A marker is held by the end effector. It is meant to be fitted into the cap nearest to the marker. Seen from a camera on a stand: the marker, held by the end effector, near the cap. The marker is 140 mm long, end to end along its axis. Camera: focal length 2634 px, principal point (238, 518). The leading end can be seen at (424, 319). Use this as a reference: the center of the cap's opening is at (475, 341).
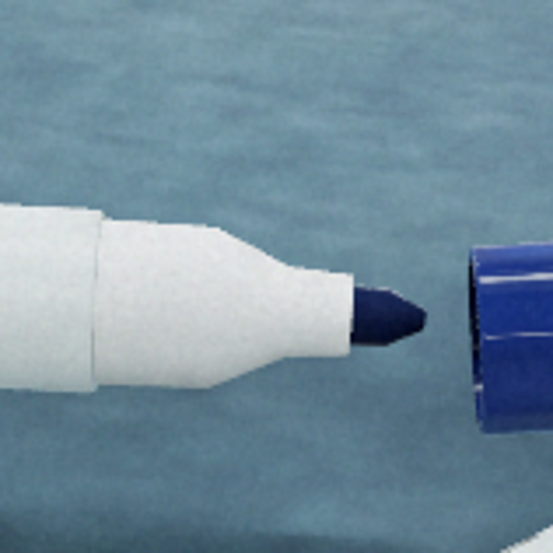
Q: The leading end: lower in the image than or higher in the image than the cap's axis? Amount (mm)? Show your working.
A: Leading end at (424, 319), cap at (475, 341)
Gap along the axis ≈ 3.9 mm
Pushed straight in, it lands at (474, 316)
Its miss has a component of 25.4 px up in the image
Scale that way ≈ 12.55 px/mm
Offset = 25.4 / 12.55 = 2.0 mm
=> 2.0 mm higher
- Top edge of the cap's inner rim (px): (470, 259)
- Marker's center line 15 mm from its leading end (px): (237, 309)
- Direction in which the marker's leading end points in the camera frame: [1.00, 0.05, 0.00]
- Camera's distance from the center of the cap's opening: 21.2 cm
